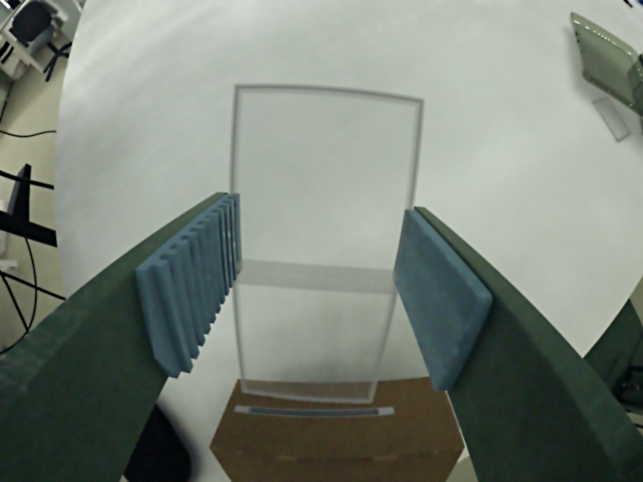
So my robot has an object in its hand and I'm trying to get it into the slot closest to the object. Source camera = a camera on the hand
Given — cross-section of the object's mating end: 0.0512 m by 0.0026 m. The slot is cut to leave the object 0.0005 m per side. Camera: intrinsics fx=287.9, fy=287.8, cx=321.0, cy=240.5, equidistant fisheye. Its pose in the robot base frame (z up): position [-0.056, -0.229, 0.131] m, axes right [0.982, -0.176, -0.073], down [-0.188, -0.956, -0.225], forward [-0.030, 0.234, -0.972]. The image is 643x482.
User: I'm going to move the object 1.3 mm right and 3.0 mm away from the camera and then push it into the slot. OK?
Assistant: No. That move goes the wrong way. Tilt the object's back end 8° left, pivoting on its leading end. Twist it 2° clockwise, as seen from its back end. Shift the object 1.3 mm right and 3.0 mm toward the camera. Then push it straight in.
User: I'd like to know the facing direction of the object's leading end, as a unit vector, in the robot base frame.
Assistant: [-0.26, -0.82, -0.50]
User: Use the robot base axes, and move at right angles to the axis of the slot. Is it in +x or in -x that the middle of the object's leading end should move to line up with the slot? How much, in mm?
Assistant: +x, 1.6 mm
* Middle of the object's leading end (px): [306, 399]
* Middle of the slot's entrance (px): [311, 413]
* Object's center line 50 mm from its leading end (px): [314, 288]
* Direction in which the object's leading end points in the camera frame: [-0.07, 0.95, 0.30]
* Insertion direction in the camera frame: [0.06, 0.95, 0.30]
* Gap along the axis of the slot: 5.3 mm
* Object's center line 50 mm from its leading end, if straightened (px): [291, 287]
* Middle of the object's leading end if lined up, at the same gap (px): [310, 405]
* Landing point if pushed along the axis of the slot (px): [307, 408]
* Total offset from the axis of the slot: 3.3 mm
